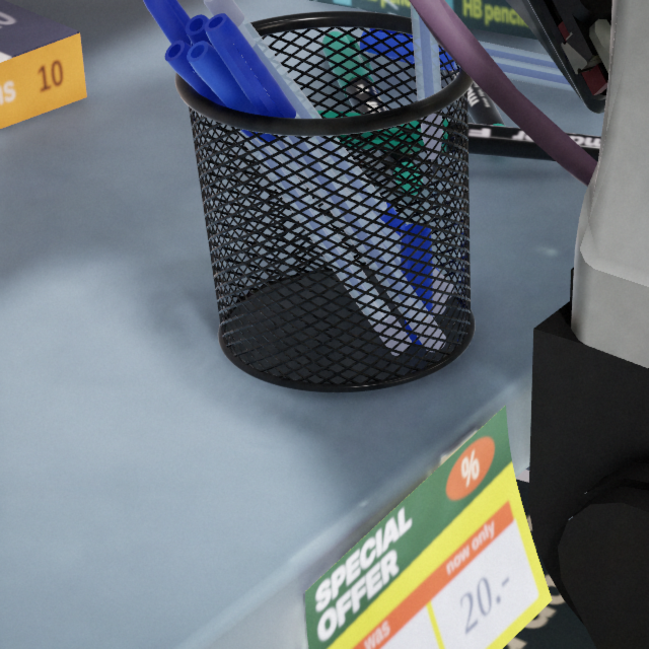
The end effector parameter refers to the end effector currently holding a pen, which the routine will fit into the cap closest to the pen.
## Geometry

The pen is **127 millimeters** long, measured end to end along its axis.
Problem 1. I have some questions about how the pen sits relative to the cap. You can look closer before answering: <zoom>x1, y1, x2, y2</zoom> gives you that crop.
<zoom>350, 110, 530, 290</zoom>
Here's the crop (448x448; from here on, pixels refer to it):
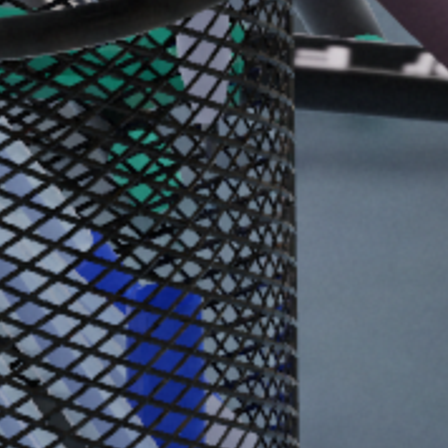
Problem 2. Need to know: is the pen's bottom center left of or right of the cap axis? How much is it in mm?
Right, 6.6 mm
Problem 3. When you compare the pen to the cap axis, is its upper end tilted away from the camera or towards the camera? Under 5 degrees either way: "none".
none
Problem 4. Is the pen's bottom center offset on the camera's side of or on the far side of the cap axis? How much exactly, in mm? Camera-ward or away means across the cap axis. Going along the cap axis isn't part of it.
Far side, 3.9 mm
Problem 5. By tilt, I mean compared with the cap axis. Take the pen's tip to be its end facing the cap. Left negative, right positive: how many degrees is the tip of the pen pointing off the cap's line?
2°
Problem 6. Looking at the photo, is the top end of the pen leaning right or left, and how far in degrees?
Left, 2°
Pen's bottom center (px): (212, 163)
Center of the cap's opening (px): (164, 296)
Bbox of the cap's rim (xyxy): [134, 283, 194, 309]
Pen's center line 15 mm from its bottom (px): (204, 51)
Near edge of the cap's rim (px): (164, 309)
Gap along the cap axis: 16.3 mm
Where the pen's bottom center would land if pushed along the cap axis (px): (215, 281)
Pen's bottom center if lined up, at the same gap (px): (160, 178)
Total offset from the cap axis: 7.6 mm
